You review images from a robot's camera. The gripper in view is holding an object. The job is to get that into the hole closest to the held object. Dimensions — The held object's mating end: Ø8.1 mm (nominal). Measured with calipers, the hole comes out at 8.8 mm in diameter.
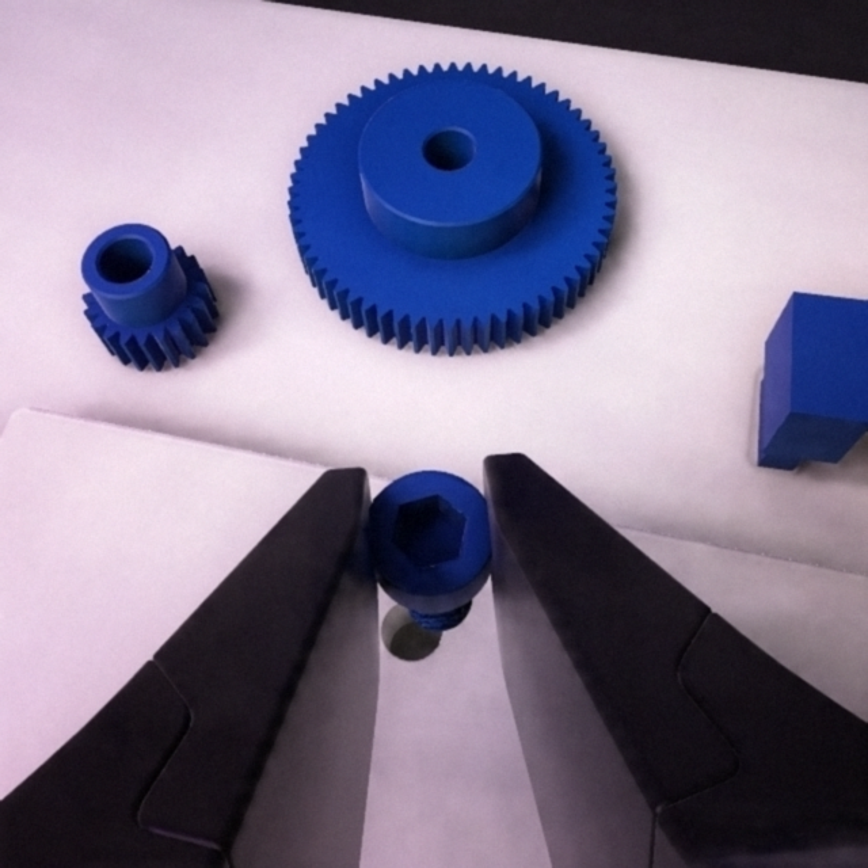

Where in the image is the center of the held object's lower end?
(439, 598)

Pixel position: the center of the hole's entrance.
(411, 630)

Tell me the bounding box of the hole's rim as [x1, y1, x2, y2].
[382, 600, 441, 660]

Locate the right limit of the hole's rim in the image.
(442, 629)

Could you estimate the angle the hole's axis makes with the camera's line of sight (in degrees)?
13°

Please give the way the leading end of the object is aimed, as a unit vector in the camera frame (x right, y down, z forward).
[0.04, 0.39, 0.92]

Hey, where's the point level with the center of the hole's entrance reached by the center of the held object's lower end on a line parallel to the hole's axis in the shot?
(445, 642)

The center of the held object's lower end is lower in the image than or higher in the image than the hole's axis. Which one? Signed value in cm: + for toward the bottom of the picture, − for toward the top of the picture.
0.19
